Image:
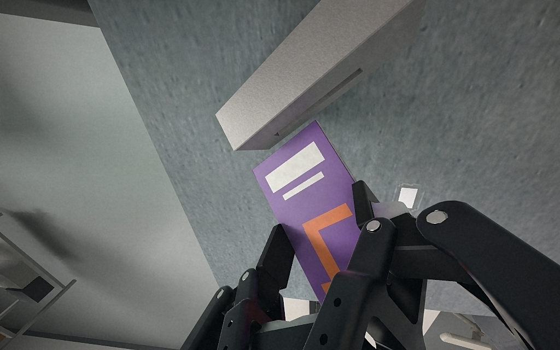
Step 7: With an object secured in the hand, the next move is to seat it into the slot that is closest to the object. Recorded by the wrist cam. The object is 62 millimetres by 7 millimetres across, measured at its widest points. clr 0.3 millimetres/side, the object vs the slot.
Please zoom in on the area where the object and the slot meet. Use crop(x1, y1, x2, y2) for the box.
crop(130, 10, 410, 290)
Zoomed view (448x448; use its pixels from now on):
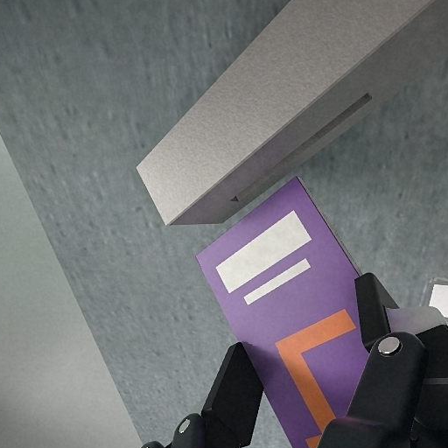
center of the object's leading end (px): (243, 220)
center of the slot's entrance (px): (293, 154)
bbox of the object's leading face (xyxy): [194, 175, 301, 256]
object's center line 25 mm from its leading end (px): (270, 268)
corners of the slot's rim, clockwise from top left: (229, 200), (369, 90), (372, 98), (238, 201)
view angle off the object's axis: 71.2°
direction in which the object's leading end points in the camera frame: [-0.47, -0.86, 0.21]
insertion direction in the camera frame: [-0.47, -0.87, 0.13]
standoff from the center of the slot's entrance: 7.7 mm
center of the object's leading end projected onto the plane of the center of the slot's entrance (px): (235, 206)
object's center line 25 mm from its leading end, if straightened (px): (270, 268)
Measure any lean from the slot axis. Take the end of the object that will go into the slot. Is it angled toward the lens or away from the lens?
Away from the lens
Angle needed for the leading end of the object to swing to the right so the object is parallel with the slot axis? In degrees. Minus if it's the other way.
1.1
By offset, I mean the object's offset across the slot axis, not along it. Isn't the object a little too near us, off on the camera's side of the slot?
No
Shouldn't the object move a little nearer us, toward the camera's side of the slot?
Yes
